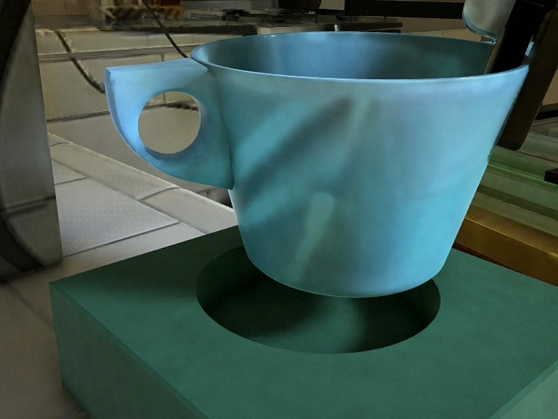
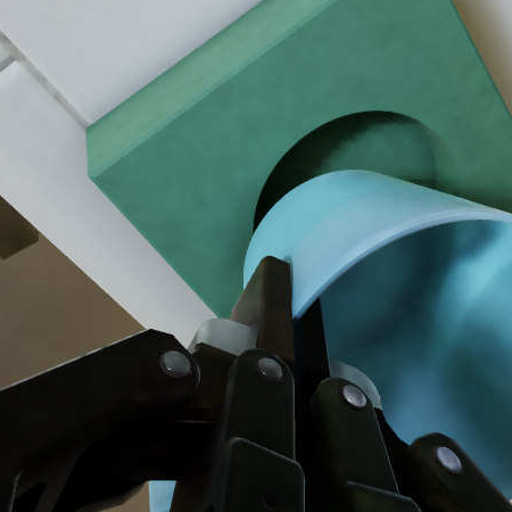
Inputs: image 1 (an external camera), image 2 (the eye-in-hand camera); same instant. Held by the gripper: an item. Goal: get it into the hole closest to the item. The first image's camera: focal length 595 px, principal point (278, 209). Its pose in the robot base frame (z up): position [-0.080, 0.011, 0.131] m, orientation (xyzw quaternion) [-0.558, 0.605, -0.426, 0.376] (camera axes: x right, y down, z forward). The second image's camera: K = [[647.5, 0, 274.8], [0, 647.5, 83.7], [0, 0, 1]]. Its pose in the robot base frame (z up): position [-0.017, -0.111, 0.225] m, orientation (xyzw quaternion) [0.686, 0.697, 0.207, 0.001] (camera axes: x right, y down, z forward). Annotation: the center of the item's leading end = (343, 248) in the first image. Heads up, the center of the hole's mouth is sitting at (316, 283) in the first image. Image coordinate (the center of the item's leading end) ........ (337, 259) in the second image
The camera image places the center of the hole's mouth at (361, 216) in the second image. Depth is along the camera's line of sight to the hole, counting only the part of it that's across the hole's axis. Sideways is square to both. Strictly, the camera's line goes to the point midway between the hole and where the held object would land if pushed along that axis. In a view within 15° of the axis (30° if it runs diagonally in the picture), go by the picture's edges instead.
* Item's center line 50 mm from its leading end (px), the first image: (351, 102)
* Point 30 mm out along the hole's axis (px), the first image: (320, 196)
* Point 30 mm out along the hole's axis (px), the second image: (400, 262)
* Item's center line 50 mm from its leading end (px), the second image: (409, 353)
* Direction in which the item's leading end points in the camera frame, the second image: [-0.30, -0.25, 0.92]
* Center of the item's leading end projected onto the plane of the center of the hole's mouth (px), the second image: (329, 248)
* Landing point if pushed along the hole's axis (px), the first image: (342, 267)

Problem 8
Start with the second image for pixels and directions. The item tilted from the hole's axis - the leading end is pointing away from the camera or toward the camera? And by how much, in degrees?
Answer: Away, 1 degree

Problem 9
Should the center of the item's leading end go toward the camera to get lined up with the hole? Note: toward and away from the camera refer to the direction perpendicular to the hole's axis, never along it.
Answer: Yes

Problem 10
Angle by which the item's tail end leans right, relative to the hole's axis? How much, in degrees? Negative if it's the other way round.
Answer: 2

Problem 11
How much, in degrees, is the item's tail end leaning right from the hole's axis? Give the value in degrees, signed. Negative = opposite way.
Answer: 2

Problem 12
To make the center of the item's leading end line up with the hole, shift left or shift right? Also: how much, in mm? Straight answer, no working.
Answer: Right, 15.5 mm

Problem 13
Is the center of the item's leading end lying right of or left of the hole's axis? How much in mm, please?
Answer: Left, 15.5 mm

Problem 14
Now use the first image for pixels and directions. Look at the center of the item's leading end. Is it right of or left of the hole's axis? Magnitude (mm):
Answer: Right, 8.1 mm

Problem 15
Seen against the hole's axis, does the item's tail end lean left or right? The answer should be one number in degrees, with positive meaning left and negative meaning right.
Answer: 0
